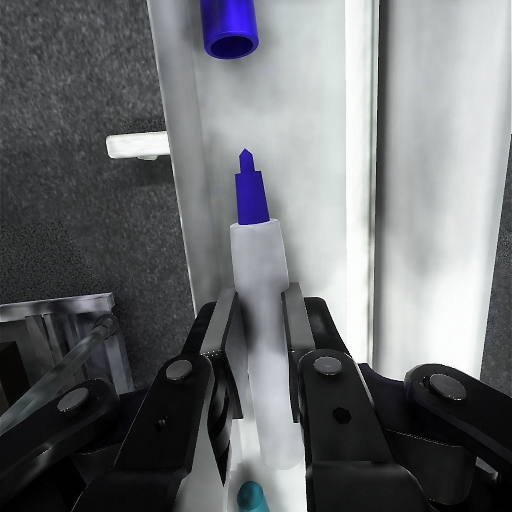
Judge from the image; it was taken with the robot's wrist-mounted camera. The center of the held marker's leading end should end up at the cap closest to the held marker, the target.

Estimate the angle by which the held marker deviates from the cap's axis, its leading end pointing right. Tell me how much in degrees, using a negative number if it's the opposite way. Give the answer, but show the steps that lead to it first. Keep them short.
Leading end at [244, 148]
50 mm back along its center line: [264, 304]
If it were straight, that would be at [263, 304]
The difference has a component of 1.4 px right
At about 2.95 px/mm, that's 1.4 / 2.95 = 0.5 mm
Its rear end leans asin(0.5 / 50) = 1° that way, so its leading end points left
Final answer: -1

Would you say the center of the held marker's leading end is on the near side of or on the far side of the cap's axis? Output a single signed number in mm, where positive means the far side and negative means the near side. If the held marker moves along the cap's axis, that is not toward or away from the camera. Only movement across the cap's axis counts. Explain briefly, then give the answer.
Leading end at [244, 148], cap at [231, 47]
Gap along the axis ≈ 26.6 mm
Pushed straight in, it lands at [232, 43]
Its miss has a component of 3.4 px to the near side
Scale that way ≈ 1.82 px/mm
Offset = 3.4 / 1.82 = 1.9 mm
Final answer: -1.9

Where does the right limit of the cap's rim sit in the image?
[253, 44]

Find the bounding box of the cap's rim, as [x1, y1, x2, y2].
[210, 36, 253, 57]

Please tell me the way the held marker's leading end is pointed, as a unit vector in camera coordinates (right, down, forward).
[-0.12, -0.96, -0.24]

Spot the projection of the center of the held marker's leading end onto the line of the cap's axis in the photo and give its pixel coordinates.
[243, 149]

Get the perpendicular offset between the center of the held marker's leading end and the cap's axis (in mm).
1.9
